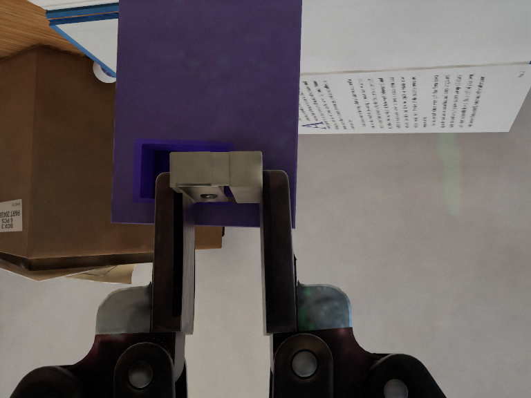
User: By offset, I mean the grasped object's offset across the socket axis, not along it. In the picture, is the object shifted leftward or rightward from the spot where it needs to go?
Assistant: It's shifted rightward.
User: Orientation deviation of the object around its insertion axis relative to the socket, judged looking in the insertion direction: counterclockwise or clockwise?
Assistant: counterclockwise
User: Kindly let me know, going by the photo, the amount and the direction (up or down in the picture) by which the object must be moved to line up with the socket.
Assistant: Up, 3.7 mm
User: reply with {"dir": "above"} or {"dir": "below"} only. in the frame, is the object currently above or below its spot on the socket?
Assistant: {"dir": "below"}
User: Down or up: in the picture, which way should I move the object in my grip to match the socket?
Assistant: up
